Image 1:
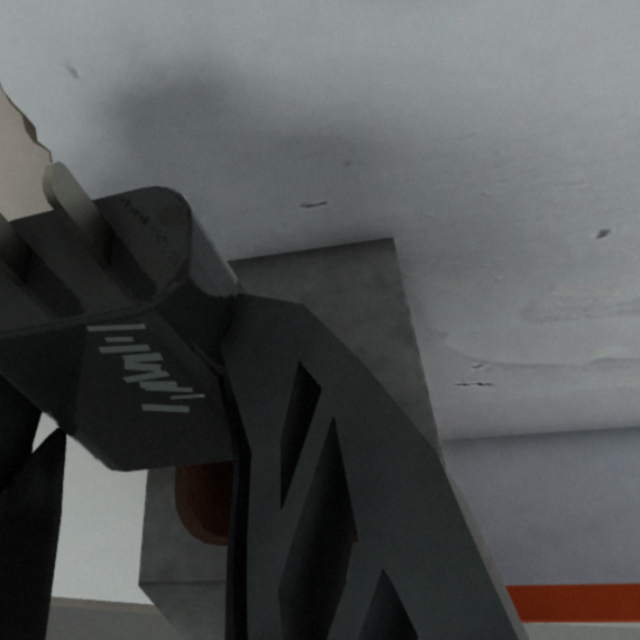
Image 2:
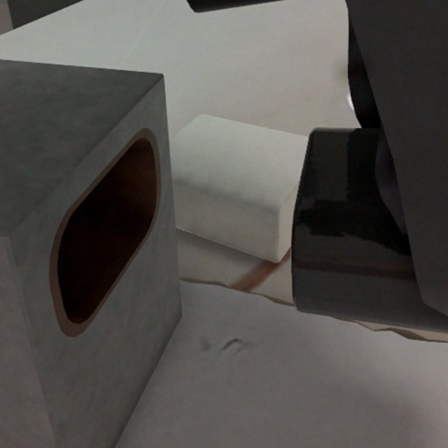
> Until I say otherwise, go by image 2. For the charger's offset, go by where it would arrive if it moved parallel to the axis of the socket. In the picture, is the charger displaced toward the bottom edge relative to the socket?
No
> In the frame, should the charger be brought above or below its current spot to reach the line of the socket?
Below
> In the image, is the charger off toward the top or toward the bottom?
Top
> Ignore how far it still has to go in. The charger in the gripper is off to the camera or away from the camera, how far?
Away from the camera, 4.1 mm.
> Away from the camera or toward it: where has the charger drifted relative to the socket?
Away from it
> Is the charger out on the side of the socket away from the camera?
Yes
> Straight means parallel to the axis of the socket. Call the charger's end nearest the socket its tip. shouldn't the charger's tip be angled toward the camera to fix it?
no
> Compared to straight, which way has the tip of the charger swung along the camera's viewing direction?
Toward the camera
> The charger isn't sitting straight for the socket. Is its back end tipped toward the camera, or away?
Away
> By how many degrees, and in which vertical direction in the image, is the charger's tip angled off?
6° down
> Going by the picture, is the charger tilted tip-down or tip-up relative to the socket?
tip-down
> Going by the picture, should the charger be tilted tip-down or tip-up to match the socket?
tip-up
